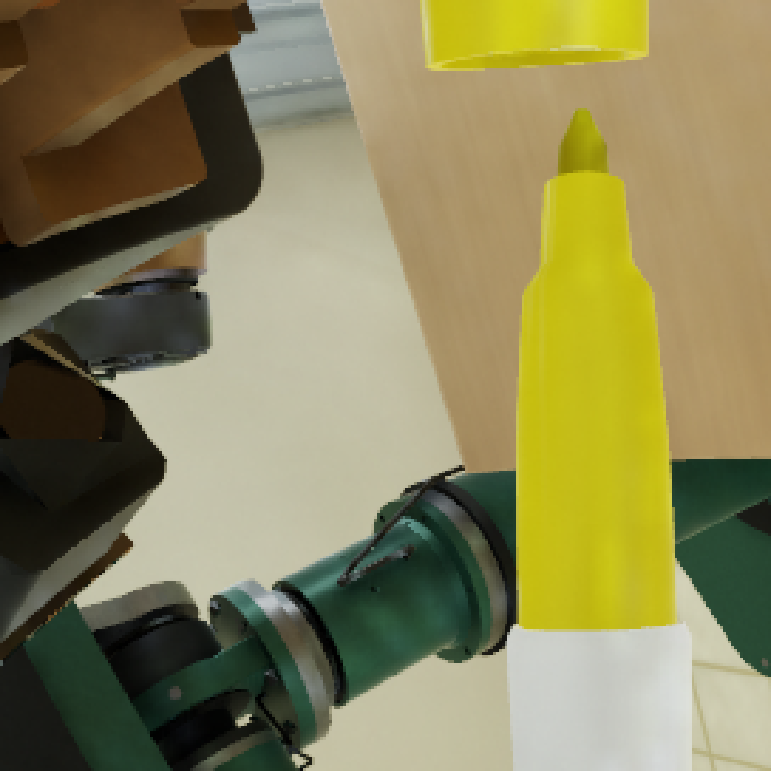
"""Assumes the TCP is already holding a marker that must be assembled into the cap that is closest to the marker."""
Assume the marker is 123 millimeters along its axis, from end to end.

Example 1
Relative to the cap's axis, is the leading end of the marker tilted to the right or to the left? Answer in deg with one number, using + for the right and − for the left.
0.9
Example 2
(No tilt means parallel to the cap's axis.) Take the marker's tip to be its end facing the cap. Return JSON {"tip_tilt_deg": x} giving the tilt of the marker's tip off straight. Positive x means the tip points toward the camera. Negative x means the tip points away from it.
{"tip_tilt_deg": -26.0}
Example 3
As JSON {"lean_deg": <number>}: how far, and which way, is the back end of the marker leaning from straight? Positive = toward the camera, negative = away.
{"lean_deg": 26.0}
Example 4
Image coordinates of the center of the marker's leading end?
[581, 111]
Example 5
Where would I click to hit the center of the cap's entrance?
[537, 58]
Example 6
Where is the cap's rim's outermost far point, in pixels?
[539, 65]
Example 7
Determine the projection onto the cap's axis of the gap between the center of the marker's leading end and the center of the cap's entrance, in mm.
3.6
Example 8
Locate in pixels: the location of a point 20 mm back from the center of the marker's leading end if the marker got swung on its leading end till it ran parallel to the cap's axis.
[592, 375]
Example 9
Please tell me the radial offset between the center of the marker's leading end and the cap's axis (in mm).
6.3
